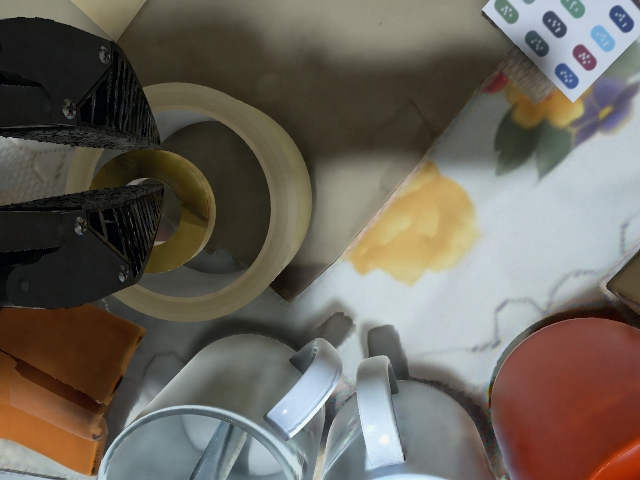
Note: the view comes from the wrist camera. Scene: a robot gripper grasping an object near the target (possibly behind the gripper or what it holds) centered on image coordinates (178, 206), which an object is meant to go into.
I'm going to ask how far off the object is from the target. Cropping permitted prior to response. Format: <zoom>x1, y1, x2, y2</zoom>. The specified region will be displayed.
<zoom>0, 20, 340, 360</zoom>
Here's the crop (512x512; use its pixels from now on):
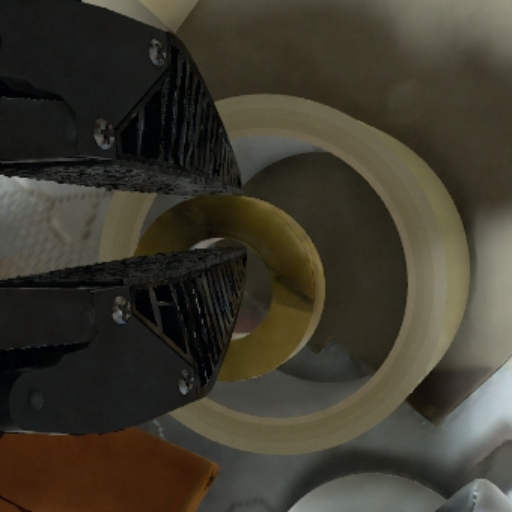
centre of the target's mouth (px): (269, 280)
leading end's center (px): (238, 285)
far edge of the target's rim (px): (139, 306)
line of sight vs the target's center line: 22 deg
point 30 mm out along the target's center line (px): (219, 290)
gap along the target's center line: 4.1 mm
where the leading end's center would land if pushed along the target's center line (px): (244, 284)
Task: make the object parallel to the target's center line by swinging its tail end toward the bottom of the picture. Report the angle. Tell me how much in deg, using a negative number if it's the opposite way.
-1
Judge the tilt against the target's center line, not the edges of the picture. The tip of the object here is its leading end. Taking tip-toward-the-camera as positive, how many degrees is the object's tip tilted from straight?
-4 degrees
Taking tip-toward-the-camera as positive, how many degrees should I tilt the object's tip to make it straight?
4 degrees
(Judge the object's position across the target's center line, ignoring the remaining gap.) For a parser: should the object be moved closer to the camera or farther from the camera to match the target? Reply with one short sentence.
It should be moved closer to the camera.
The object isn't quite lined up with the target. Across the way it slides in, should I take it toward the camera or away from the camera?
toward
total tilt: 4 deg
